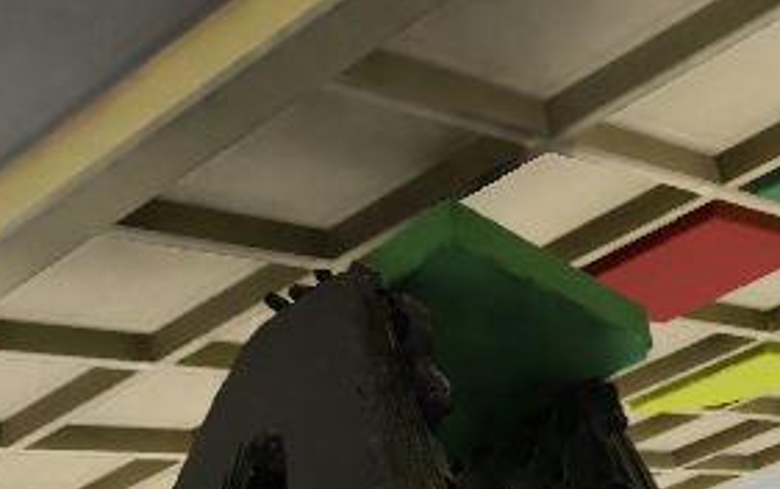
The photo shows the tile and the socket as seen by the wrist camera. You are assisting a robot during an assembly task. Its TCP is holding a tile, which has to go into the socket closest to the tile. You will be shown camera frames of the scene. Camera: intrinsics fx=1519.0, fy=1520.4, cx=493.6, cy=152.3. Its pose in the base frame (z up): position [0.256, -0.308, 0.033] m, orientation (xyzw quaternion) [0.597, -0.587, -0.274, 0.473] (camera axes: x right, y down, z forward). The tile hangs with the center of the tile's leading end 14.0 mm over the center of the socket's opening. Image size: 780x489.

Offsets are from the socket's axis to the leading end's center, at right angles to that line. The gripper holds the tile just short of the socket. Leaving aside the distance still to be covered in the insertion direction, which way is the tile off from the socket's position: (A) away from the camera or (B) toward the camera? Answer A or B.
A
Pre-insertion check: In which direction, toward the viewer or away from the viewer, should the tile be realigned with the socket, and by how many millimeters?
Toward the viewer, 4.9 mm
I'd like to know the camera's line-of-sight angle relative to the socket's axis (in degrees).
66°
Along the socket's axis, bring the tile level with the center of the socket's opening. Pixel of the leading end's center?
(419,186)
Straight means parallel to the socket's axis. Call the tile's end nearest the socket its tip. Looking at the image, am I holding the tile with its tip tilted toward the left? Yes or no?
No
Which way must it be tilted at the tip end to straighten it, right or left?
left
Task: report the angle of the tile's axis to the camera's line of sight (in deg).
54°
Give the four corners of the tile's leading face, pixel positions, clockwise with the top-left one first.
(249,340), (448,192), (648,306), (453,430)
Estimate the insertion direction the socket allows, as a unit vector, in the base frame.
[0.00, 0.00, -1.00]
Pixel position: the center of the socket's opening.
(326,184)
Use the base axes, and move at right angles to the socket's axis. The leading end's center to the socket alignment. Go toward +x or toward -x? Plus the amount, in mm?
+x, 3.4 mm
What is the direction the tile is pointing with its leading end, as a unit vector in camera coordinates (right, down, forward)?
[-0.11, -0.74, 0.67]
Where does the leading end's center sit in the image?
(450,323)
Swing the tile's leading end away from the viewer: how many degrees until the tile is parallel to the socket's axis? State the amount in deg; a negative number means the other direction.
-18
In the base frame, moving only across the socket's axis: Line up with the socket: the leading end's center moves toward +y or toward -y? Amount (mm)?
+y, 9.2 mm
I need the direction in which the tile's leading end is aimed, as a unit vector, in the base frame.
[-0.28, -0.16, -0.95]
